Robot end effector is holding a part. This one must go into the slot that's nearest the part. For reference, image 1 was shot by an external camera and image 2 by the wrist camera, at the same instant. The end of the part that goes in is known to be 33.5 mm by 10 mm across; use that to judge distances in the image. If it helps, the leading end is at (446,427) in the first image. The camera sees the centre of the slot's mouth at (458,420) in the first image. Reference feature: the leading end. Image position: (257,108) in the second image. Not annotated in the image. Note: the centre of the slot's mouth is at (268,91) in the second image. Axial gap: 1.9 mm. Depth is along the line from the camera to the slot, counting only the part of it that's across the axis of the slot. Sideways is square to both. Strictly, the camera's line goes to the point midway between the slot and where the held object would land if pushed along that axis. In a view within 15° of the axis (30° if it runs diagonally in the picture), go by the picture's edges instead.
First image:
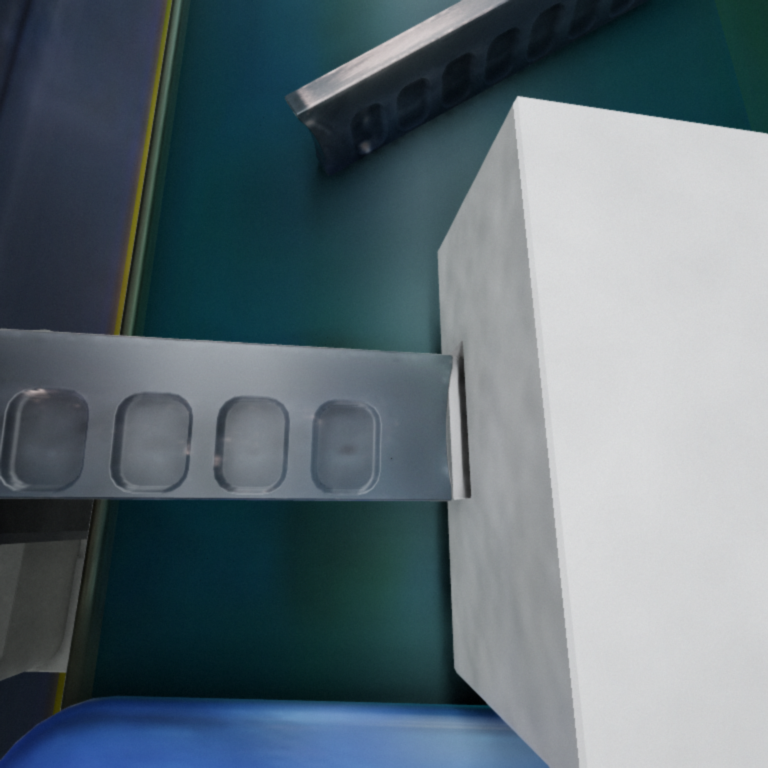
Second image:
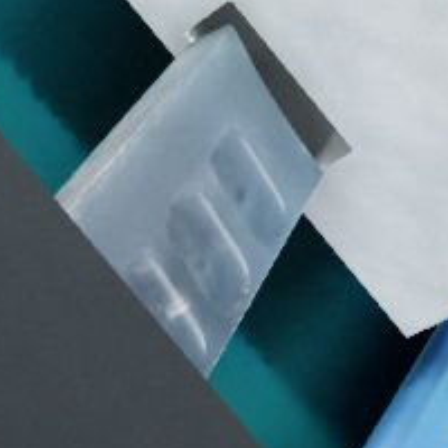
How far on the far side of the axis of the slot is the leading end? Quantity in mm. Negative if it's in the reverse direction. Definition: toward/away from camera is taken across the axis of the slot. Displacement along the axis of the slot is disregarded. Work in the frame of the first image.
2.7
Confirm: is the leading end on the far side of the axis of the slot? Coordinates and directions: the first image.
yes
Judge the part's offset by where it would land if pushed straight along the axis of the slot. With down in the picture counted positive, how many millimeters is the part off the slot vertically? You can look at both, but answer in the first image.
1.7 mm
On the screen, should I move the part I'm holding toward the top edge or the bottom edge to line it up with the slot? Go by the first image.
top
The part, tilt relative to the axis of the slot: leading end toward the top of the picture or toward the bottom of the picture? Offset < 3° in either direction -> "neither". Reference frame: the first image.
neither
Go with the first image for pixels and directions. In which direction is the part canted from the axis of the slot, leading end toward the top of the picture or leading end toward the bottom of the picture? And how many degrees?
0°
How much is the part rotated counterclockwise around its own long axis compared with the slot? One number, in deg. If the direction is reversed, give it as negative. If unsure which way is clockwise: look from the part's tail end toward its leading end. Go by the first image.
-8
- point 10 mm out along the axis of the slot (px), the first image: (416,419)
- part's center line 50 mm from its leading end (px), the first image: (228,420)
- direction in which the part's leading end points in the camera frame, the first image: [0.99, 0.04, 0.16]
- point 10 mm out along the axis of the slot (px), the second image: (250,116)
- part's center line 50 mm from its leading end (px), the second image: (154,253)
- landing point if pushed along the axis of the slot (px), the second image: (260,104)
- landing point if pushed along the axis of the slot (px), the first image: (454,427)
